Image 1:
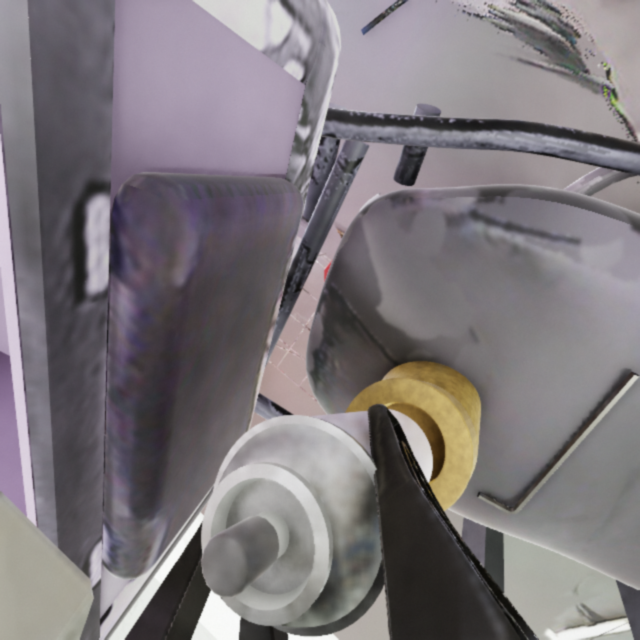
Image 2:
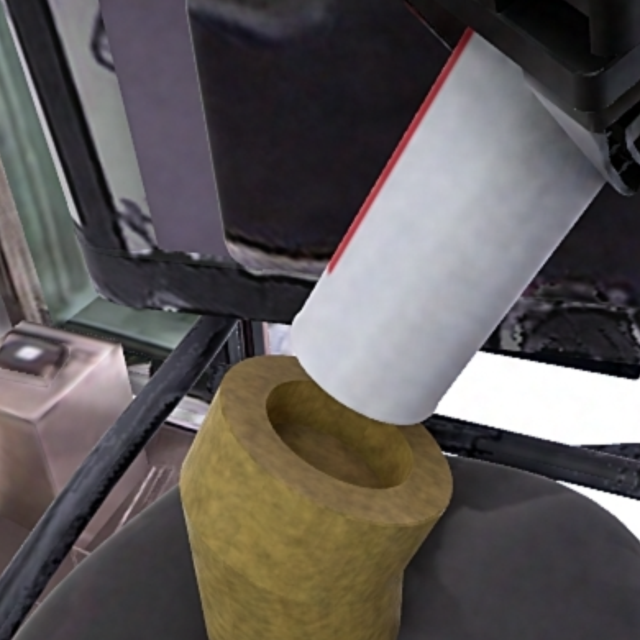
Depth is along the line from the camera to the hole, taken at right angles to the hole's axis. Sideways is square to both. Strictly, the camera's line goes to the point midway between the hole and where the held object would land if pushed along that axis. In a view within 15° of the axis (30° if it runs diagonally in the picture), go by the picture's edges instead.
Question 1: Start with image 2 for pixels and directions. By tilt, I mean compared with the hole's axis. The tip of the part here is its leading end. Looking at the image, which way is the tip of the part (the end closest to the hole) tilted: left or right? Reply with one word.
left
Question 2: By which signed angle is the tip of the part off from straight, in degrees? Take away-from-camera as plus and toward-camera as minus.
+4°
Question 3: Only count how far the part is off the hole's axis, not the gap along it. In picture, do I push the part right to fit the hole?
Yes
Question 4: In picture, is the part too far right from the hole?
No
